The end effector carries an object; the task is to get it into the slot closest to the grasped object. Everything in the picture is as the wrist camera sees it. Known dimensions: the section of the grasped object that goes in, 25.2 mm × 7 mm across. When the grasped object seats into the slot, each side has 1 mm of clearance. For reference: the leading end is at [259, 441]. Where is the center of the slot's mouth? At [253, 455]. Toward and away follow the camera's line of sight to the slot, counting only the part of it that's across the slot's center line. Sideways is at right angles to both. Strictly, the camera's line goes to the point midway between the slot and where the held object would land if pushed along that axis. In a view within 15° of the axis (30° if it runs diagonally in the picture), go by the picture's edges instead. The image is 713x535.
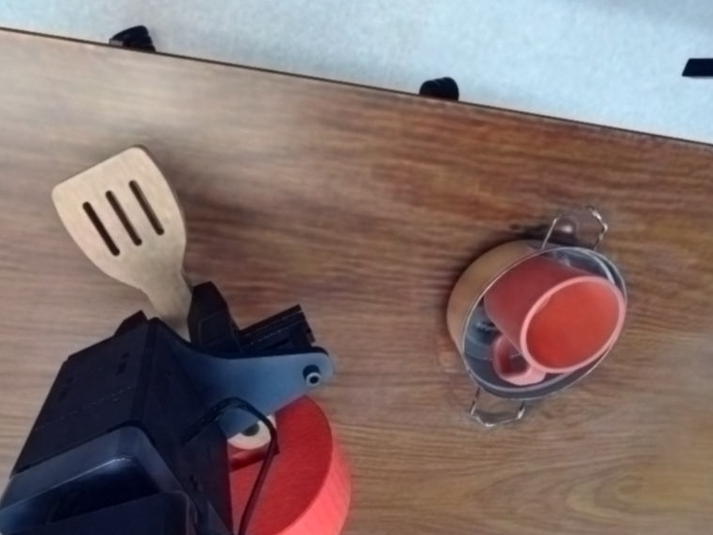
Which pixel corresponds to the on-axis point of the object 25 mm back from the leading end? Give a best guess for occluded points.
[238, 405]
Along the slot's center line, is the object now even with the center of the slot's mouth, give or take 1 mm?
No
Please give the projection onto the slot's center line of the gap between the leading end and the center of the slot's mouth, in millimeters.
4.7
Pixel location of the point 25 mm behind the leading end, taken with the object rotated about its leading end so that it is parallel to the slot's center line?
[239, 404]
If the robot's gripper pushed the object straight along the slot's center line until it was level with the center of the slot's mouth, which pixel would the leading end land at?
[263, 447]
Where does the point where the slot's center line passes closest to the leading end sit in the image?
[249, 448]
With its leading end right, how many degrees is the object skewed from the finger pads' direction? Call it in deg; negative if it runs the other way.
1
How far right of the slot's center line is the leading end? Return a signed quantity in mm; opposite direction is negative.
6.2
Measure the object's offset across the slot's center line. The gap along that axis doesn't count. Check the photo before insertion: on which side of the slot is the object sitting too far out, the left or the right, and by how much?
The right, 6.2 mm
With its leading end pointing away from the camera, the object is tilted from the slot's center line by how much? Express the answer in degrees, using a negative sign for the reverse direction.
-1
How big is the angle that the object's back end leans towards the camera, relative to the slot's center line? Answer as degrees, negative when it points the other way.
-1
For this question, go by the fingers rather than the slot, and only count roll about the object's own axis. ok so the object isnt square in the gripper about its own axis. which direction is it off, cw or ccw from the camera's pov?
cw
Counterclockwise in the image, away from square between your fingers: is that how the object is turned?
No
